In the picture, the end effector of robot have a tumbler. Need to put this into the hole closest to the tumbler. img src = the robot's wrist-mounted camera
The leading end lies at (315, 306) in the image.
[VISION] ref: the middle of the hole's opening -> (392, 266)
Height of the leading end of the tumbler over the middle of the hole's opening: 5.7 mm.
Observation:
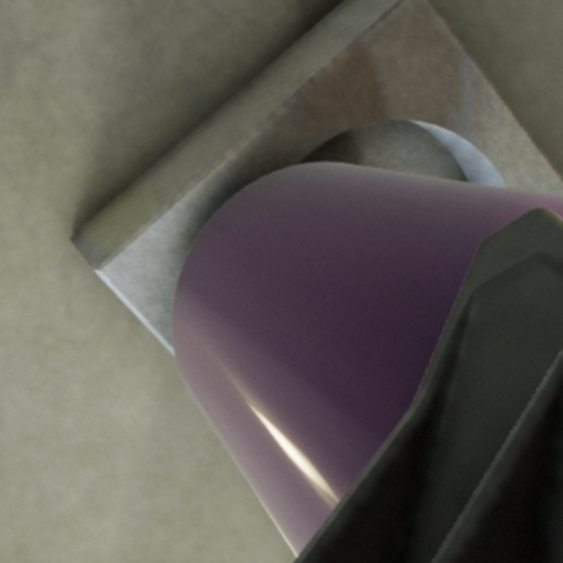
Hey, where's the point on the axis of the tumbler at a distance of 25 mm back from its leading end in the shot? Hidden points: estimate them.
(355, 331)

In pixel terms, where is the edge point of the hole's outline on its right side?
(522, 252)

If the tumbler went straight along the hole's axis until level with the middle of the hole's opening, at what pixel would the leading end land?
(307, 300)

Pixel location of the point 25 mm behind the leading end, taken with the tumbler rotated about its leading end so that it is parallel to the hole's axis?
(353, 333)

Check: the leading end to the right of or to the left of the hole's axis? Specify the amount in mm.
left, 22 mm

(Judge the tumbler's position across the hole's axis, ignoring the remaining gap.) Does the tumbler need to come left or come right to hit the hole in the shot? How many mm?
Right, 22 mm

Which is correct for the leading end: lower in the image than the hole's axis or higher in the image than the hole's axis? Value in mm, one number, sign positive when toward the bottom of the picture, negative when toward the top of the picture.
6

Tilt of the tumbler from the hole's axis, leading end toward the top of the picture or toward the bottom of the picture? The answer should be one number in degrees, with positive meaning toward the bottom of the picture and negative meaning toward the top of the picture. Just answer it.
1

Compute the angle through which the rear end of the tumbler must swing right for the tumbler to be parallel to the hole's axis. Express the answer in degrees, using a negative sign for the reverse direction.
-1
